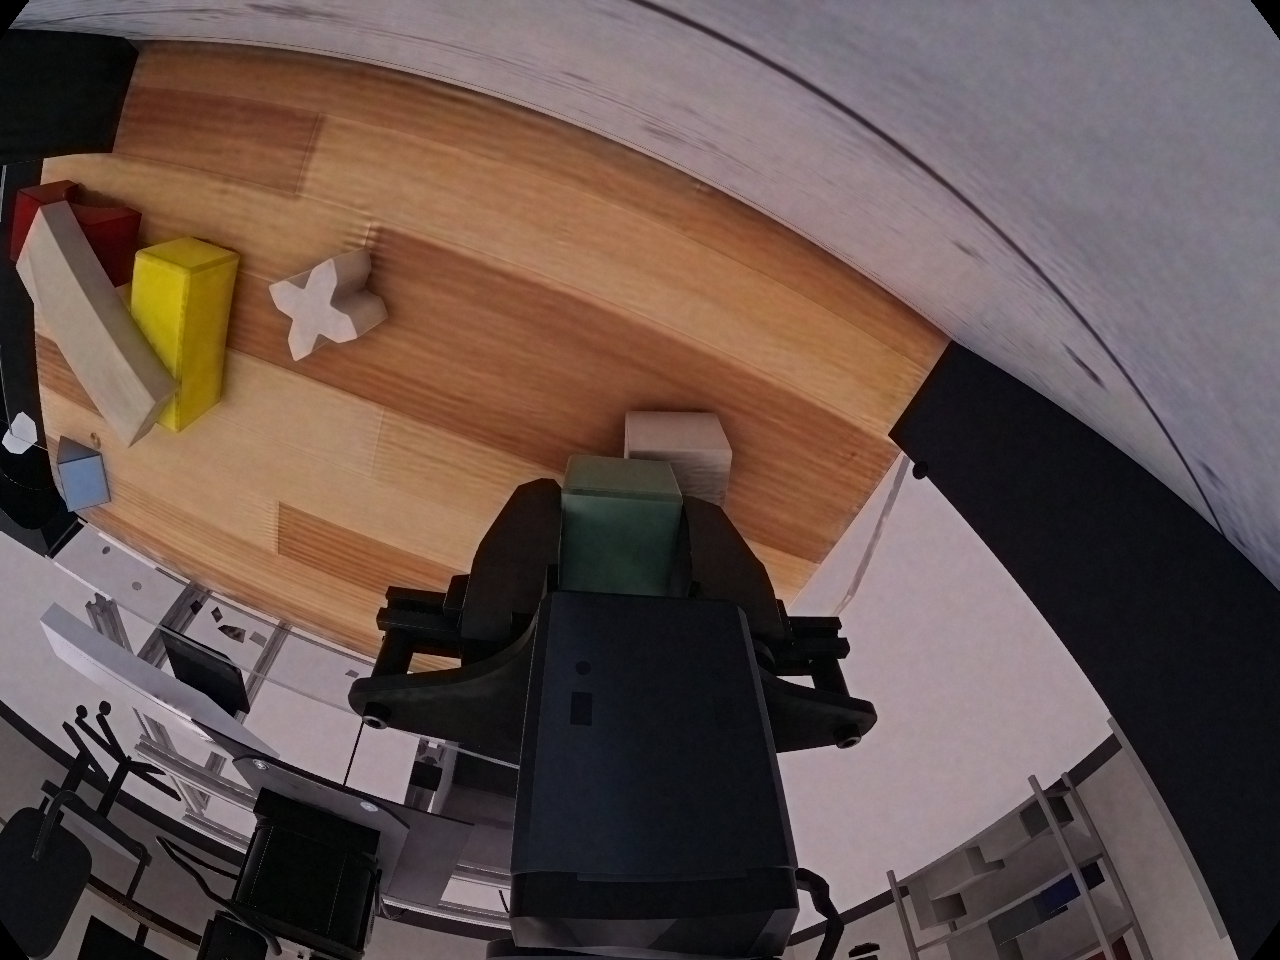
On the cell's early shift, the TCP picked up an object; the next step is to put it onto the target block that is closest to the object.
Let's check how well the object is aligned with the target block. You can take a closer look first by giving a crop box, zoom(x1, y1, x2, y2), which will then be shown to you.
zoom(450, 360, 820, 730)
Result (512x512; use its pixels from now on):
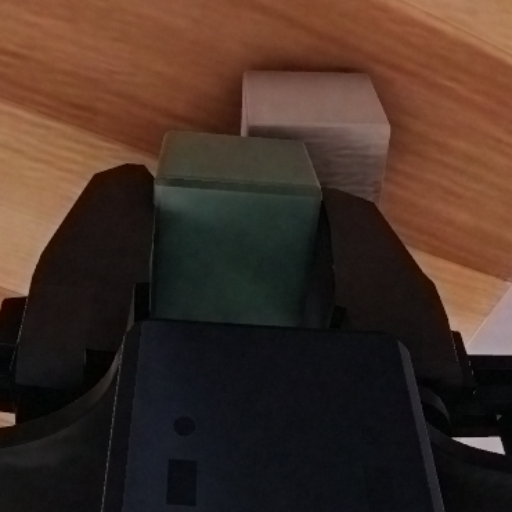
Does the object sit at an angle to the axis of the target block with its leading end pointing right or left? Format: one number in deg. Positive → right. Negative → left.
-2
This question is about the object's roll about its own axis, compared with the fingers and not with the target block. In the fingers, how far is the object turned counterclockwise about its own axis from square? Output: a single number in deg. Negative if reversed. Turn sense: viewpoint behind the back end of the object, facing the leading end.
1
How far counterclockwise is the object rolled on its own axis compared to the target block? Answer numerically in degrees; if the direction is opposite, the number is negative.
-4
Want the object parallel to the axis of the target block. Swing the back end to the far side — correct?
yes
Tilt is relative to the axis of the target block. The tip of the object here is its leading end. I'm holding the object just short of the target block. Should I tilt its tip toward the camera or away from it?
Toward the camera.
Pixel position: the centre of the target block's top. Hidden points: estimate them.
[315, 186]
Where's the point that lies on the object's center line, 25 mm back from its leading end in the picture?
[232, 252]
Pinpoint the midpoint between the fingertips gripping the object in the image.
[230, 219]
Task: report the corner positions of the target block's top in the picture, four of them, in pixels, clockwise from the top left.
[246, 123], [392, 126], [375, 241], [242, 241]
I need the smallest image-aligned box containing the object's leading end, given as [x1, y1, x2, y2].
[157, 128, 305, 268]
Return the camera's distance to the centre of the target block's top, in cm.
16.0 cm
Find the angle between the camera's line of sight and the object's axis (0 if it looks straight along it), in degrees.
22°
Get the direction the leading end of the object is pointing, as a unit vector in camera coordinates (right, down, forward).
[-0.07, -0.33, 0.94]
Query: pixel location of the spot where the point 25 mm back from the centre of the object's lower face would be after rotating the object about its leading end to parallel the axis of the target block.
[230, 275]
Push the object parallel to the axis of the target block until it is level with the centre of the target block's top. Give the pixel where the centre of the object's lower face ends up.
[228, 193]
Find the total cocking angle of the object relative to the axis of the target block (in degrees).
11°
